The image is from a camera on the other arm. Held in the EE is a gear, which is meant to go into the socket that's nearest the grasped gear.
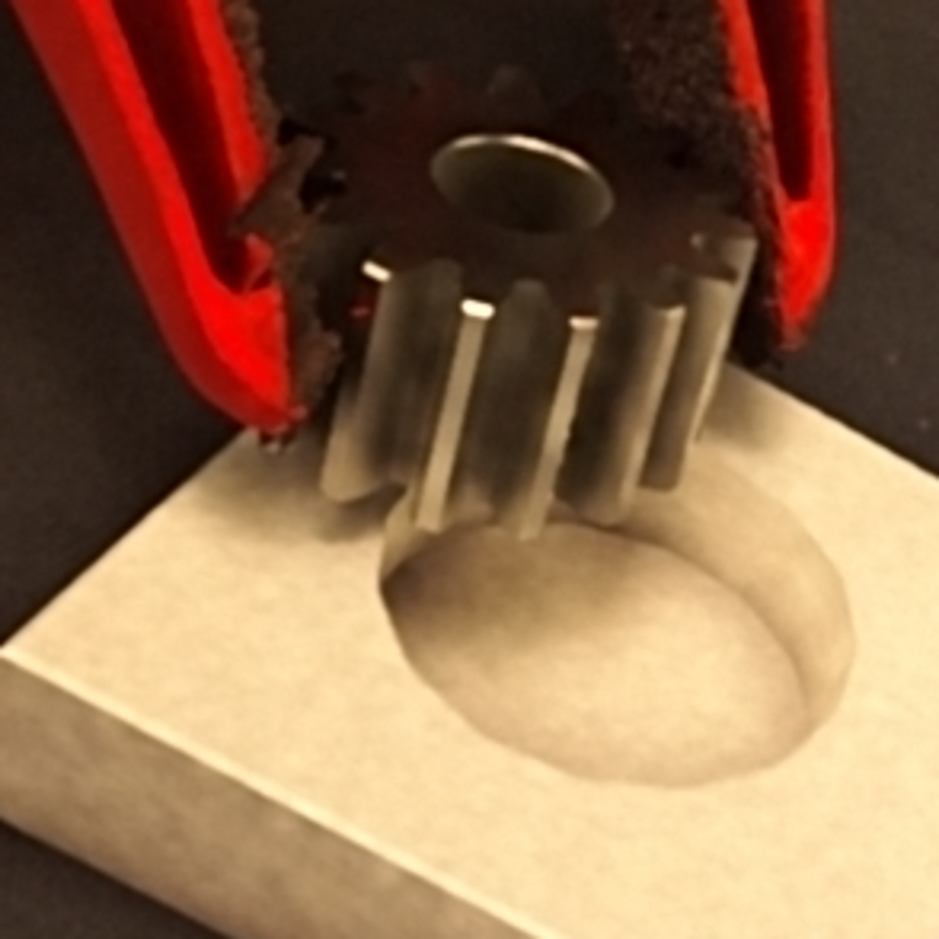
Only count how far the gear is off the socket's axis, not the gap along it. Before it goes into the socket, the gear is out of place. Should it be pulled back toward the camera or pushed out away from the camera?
Pulled back

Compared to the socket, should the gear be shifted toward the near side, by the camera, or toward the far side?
Toward the near side, 12.6 mm.

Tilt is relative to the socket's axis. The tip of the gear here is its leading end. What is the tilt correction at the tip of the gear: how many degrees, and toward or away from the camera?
7° away from the camera

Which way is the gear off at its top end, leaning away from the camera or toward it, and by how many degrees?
Away from the camera, 7°

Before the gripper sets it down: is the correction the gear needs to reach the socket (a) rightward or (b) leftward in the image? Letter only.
a

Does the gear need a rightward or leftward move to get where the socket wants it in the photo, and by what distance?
Rightward, 20.2 mm

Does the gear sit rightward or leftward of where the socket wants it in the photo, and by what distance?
Leftward, 20.2 mm

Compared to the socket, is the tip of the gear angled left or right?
Right.

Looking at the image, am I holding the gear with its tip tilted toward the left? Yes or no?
No
